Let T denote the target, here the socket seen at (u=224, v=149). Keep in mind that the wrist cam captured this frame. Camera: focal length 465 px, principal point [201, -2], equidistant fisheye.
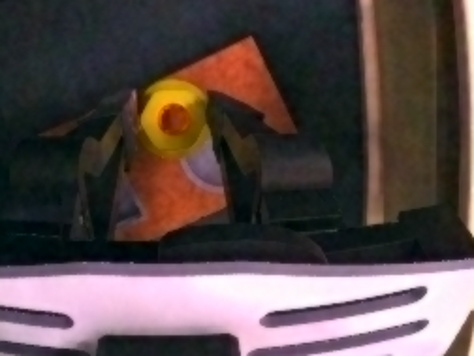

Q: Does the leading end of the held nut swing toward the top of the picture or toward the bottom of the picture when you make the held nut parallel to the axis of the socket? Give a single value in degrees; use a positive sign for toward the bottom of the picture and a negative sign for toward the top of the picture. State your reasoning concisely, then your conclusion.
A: Leading end at [173, 119]
10 mm back along its center line: [173, 119]
If it were straight, that would be at [173, 121]
The difference has a component of 2.3 px toward the top of the picture
At about 2.37 px/mm, that's 2.3 / 2.37 = 1.0 mm
Its rear end leans asin(1.0 / 10) = 6° that way, so its leading end points toward the bottom of the picture
So: -6
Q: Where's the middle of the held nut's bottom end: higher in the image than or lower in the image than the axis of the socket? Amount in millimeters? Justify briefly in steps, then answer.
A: Leading end at [173, 119], socket at [224, 149]
Gap along the axis ≈ 24.9 mm
Pushed straight in, it lands at [173, 113]
Its miss has a component of 36.6 px toward the top of the picture
Scale that way ≈ 2.0 px/mm
Offset = 36.6 / 2.0 = 18.3 mm
So: 18.3 mm higher
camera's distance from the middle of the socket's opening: 23.4 cm
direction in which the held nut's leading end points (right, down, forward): [-0.06, 0.25, 0.97]
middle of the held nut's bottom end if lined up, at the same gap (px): [230, 159]
